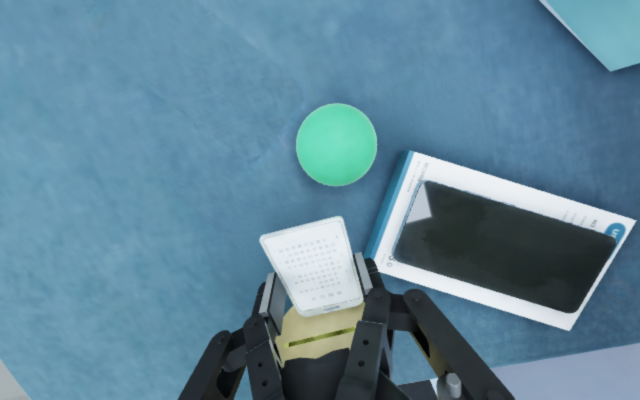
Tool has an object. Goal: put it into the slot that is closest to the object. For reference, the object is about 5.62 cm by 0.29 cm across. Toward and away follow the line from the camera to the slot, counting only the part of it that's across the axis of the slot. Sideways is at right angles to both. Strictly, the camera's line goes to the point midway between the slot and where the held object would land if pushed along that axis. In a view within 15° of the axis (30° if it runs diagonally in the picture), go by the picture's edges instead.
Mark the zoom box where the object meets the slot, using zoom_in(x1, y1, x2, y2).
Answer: zoom_in(250, 200, 420, 370)
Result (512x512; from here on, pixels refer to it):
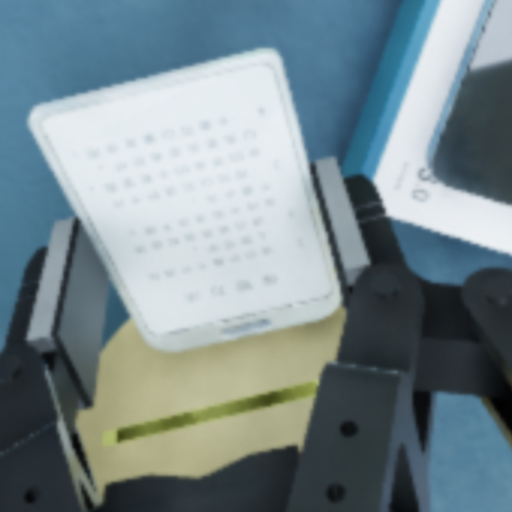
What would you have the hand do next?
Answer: Tilt the object's tail end 3 deg left and 3 deg farther from the camera, pivoting on its leading end. Shift the object 17.5 mm left and 13.1 mm closer to the camera. Then push it straight in.
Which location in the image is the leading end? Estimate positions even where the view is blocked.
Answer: (248, 331)
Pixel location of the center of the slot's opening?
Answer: (217, 411)
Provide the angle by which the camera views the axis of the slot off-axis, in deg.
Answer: 33 deg
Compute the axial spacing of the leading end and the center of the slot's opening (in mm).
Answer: 2.3 mm
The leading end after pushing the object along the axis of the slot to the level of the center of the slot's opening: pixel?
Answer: (250, 336)
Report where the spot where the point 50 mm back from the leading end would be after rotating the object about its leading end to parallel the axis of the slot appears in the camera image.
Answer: (190, 216)
